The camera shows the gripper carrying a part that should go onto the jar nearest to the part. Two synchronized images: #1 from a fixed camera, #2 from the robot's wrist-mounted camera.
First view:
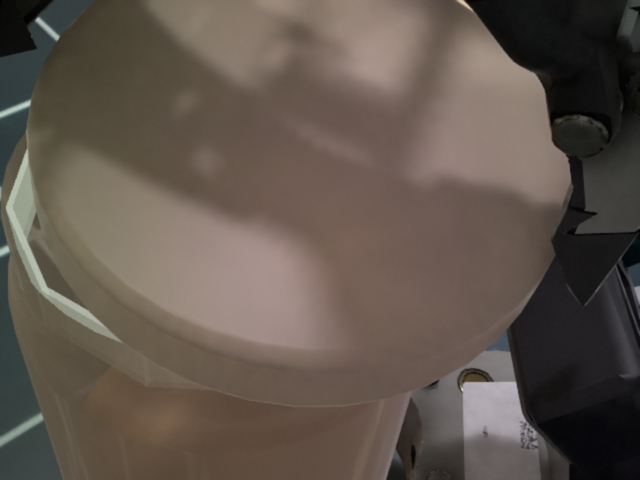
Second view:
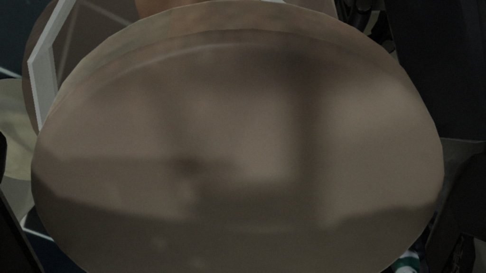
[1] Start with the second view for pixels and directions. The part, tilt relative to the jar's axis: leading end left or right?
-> Left
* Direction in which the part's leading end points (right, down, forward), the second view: [-0.03, -0.65, 0.76]
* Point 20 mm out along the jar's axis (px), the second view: [169, 161]
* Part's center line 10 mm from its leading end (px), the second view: [239, 195]
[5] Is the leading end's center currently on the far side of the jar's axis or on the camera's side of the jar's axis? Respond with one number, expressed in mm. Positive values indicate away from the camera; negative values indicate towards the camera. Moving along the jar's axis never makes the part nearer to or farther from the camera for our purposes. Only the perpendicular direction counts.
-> 1
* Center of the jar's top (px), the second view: [183, 122]
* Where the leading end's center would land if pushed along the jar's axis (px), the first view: [295, 224]
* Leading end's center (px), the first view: [299, 173]
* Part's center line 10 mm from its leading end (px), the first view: [306, 142]
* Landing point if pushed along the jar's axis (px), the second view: [243, 138]
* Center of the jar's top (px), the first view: [229, 182]
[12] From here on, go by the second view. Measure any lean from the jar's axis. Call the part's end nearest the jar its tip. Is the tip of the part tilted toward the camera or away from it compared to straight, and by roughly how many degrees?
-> Toward the camera, 4°
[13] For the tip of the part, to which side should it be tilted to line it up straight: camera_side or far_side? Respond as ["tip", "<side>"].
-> ["tip", "far_side"]
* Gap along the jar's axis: 16 mm
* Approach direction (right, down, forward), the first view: [-0.08, 0.66, 0.74]
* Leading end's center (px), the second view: [238, 170]
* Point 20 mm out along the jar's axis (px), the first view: [229, 116]
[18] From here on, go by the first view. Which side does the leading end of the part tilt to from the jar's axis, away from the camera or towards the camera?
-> Away
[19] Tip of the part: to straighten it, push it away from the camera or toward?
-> Toward
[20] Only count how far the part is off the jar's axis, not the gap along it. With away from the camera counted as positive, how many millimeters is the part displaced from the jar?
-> -13 mm
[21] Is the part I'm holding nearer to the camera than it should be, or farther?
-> It's nearer than it should be.
